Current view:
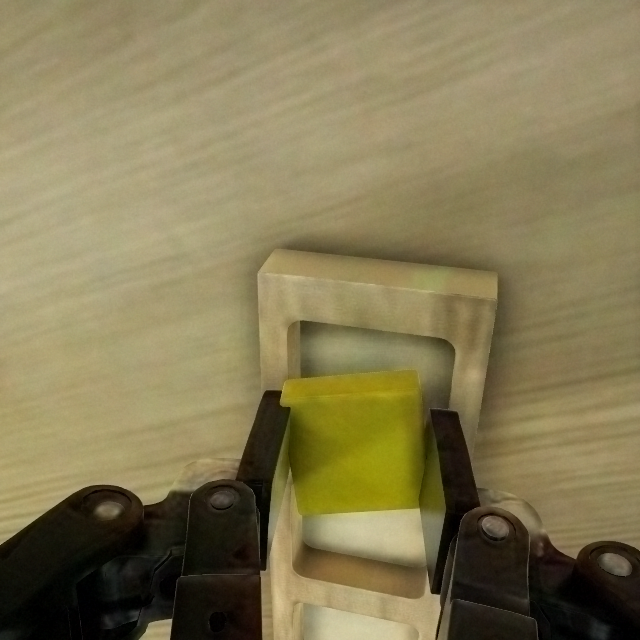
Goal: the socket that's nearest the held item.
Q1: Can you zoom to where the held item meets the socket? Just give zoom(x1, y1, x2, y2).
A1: zoom(180, 200, 520, 540)
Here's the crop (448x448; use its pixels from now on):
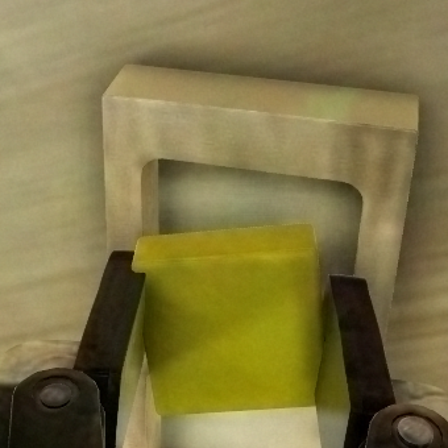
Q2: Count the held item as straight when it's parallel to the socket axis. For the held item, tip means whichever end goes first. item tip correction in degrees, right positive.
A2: 8
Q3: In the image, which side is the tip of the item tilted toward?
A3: Left
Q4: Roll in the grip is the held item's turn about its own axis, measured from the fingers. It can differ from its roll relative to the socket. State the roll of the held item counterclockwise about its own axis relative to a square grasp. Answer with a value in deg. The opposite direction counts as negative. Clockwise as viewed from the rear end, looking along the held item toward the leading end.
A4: 12
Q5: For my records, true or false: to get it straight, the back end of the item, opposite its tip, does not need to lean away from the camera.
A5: False
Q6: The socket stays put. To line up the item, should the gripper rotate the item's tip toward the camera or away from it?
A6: Rotate the tip 9° toward the camera.
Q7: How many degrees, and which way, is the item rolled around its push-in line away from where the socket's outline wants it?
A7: 9° counterclockwise.
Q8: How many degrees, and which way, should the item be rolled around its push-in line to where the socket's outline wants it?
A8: 9° clockwise.
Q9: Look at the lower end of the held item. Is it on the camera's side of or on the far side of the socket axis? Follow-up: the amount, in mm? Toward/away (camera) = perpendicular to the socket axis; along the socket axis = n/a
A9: Far side, 6.5 mm
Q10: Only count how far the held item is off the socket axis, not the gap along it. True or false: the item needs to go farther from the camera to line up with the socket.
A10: False
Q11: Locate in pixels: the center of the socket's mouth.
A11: (245, 261)
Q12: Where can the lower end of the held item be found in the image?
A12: (233, 304)
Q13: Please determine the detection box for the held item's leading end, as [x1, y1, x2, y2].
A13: [136, 219, 325, 381]
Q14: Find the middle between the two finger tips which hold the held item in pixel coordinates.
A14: (233, 307)
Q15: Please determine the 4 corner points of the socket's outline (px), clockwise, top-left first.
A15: (140, 156), (366, 185), (343, 358), (143, 325)
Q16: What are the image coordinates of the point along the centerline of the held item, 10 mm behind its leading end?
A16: (232, 335)
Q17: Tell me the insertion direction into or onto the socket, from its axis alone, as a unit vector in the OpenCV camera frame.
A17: [0.23, -0.49, 0.84]
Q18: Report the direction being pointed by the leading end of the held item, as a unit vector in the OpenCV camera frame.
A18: [0.06, -0.38, 0.92]
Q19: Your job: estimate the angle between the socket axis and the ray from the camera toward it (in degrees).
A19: 37°
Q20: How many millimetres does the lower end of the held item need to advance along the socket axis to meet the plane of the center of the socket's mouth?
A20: 5.1 mm
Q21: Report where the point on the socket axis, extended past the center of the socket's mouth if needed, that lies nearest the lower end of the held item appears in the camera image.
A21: (240, 277)
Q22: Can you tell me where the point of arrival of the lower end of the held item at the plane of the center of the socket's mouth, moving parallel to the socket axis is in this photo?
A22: (238, 287)
